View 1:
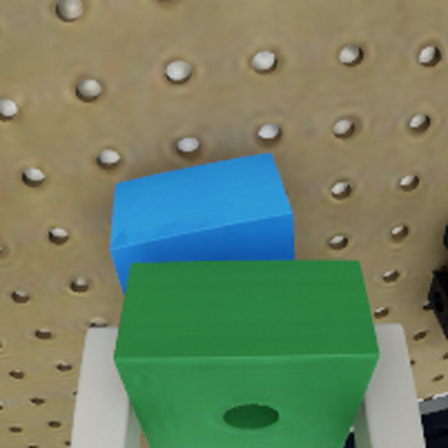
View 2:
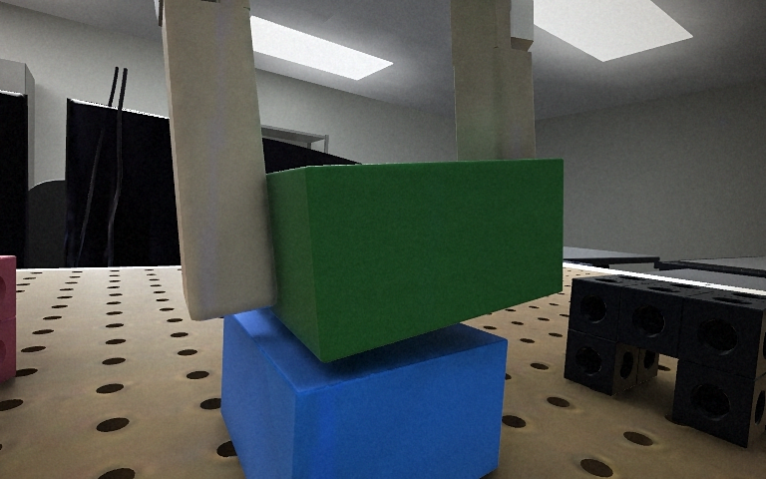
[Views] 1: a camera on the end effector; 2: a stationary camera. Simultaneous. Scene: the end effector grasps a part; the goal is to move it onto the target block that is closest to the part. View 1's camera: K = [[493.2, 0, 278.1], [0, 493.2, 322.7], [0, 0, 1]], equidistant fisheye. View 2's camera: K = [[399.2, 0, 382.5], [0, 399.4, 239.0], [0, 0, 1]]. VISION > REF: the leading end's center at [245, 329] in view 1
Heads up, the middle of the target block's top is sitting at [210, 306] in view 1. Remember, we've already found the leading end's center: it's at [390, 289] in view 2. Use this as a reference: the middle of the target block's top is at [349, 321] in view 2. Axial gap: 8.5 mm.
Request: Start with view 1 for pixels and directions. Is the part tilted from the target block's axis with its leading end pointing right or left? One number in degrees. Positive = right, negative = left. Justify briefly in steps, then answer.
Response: Leading end at [245, 329]
30 mm back along its center line: [247, 416]
If it were straight, that would be at [262, 414]
The difference has a component of 15.5 px left
At about 3.64 px/mm, that's 15.5 / 3.64 = 4.3 mm
Its tail end leans asin(4.3 / 30) = 8° that way, so its leading end points right
Answer: 8

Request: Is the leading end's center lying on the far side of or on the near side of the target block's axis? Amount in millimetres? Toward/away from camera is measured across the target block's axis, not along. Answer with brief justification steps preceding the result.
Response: View 1: leading end at [245, 329], target block at [210, 306]
View 2: leading end at [390, 289], target block at [349, 321]
Let g be the gap along the axis, d the offset away from view 1's camera, and s the offset to the right in view 1
s ≈ 9.5 mm
In view 1 it looks 8.7 mm out along the axis: 0.75 g + 0.66 d - 0.03 s = 8.7
In view 2 it looks 8.5 mm out along the axis: 0.96 g - 0.23 d + 0.13 s = 8.5
Solving: g = 8.5 mm, d = 3.9 mm
Answer: Far side, 3.9 mm

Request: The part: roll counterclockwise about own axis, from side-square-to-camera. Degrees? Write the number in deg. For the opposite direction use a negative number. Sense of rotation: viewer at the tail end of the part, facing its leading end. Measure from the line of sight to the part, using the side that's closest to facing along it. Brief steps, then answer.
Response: Across its leading end, its midline runs from [147, 331] to [343, 328]
Square to the camera, that would run from [147, 331] to [343, 327]
So it's rolled about 0°
Answer: 0

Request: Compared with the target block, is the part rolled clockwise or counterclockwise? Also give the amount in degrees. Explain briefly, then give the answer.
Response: Across its leading end, its midline runs from [147, 331] to [343, 328]
Matched to the target block, that would run from [149, 336] to [344, 322]
So it's rolled about 5° clockwise
Answer: Clockwise, 5°

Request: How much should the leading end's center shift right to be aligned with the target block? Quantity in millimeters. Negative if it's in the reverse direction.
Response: -9.5

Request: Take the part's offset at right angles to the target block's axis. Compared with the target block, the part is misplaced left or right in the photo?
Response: Right

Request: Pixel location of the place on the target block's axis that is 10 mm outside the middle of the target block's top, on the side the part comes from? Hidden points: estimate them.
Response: [214, 331]

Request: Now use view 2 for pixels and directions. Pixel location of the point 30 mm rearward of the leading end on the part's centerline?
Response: [383, 173]

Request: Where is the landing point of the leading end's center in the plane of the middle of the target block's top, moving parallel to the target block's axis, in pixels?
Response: [388, 321]

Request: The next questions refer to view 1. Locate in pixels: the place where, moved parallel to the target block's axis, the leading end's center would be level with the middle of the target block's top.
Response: [241, 309]

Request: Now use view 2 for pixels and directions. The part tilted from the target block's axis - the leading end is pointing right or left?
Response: Right

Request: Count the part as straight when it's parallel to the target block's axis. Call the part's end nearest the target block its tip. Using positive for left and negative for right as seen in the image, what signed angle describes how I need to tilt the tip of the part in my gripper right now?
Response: 7°
